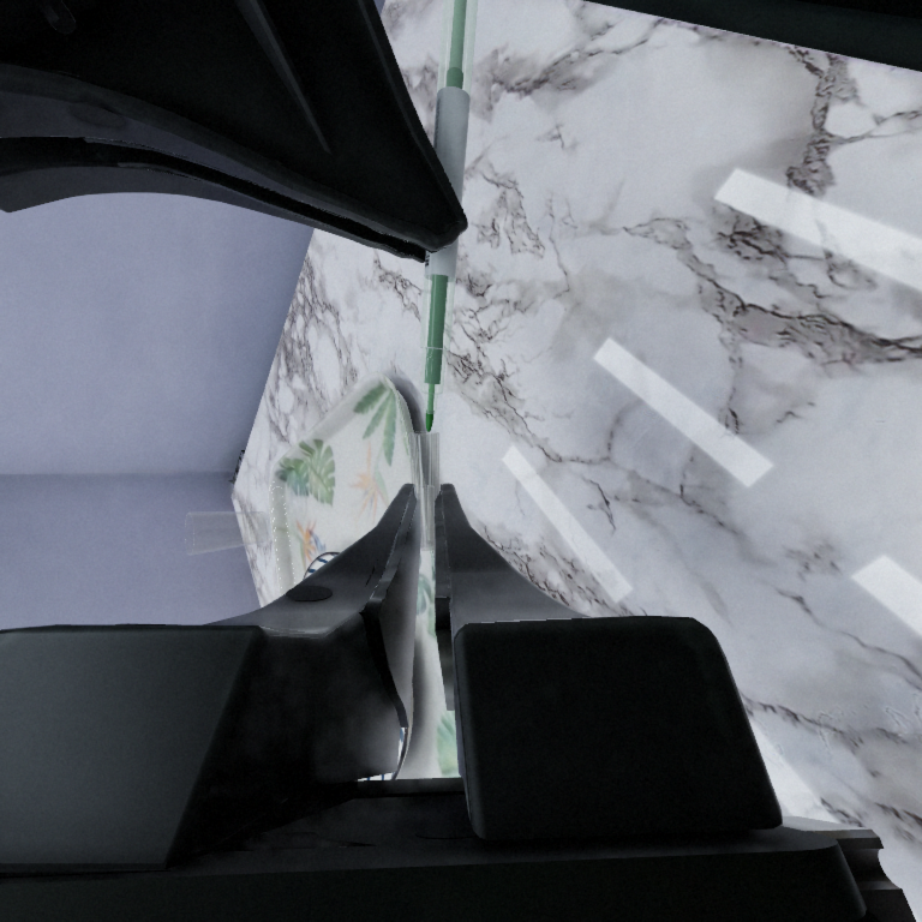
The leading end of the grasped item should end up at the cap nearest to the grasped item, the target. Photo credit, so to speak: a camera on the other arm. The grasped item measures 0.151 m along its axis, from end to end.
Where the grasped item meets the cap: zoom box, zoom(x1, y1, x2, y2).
zoom(350, 350, 480, 480)
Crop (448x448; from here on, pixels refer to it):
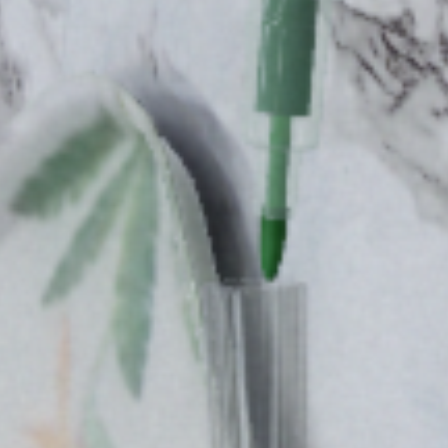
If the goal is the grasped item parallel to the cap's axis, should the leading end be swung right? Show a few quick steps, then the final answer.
Leading end at [269, 282]
20 mm back along its center line: [285, 70]
If it were straight, that would be at [266, 70]
The difference has a component of 19.3 px right
At about 10.67 px/mm, that's 19.3 / 10.67 = 1.8 mm
Its rear end leans asin(1.8 / 20) = 5° that way, so its leading end points left
So: Yes
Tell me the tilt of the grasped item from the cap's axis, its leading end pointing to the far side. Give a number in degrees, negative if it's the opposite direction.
2
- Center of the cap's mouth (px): [255, 284]
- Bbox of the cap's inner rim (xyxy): [212, 281, 297, 288]
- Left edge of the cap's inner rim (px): [212, 285]
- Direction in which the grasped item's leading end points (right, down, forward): [-0.09, 0.98, 0.18]
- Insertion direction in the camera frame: [0.01, 0.99, 0.15]
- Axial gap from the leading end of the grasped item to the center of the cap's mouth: 0.6 mm
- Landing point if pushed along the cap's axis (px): [269, 288]
